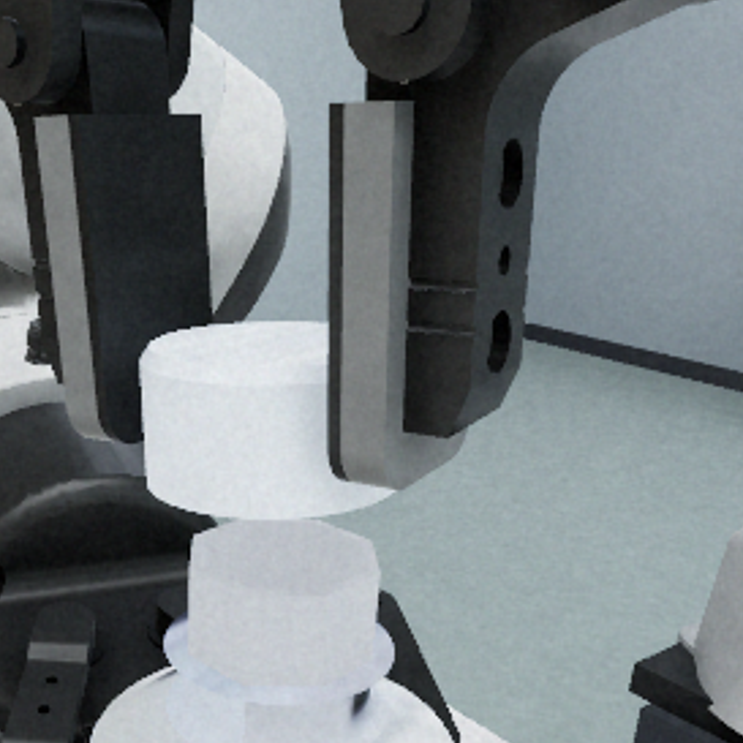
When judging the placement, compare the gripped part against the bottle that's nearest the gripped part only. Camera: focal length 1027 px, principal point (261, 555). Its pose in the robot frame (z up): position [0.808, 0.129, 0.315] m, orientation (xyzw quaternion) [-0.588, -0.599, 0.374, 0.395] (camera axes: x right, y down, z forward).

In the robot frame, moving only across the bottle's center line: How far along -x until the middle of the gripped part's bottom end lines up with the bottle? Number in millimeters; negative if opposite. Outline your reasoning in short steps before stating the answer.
Move right ≈ 1.7 mm, along [0.04, 1.00, 0.00]
Move farther from the camera ≈ 2.8 mm, along [-1.00, 0.04, 0.00]
x: 1.7 × 0.04 + 2.8 × -1.0 = -2.7 mm
Final answer: 2.7

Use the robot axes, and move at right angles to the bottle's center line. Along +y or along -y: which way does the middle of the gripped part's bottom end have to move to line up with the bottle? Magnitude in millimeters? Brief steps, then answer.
Move right ≈ 1.7 mm, along [0.04, 1.00, 0.00]
Move farther from the camera ≈ 2.8 mm, along [-1.00, 0.04, 0.00]
y: 1.7 × 1.0 + 2.8 × 0.04 = 1.8 mm
Final answer: 1.8 mm +y

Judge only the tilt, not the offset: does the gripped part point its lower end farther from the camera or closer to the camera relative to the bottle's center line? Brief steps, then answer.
If it were straight, the gripped part would be seen about 70° from end-on
It's seen about 72° from end-on
Its rear end leans 72 - 70 = 2° farther from the camera, so its lower end points closer to the camera
Final answer: Closer

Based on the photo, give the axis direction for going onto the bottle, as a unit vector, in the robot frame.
[0.00, 0.00, -1.00]

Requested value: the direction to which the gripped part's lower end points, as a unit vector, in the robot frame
[0.03, 0.05, -1.00]

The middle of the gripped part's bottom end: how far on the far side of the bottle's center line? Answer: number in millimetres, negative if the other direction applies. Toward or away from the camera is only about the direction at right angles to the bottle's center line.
-2.8

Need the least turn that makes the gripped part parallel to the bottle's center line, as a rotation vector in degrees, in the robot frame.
[-3, 2, 0]

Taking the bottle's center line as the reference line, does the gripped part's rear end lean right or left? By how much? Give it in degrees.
3 degrees left

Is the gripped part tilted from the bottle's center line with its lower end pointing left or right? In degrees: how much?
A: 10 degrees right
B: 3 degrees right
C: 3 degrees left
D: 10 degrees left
B
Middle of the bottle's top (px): (283, 552)
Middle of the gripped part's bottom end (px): (273, 476)
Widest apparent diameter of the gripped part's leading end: 253 px
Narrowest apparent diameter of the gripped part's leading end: 78 px
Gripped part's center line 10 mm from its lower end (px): (272, 397)
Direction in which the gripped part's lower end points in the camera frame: [0.02, 0.93, 0.38]
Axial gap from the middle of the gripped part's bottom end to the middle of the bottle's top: 11.4 mm
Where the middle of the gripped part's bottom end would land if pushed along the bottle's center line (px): (270, 560)
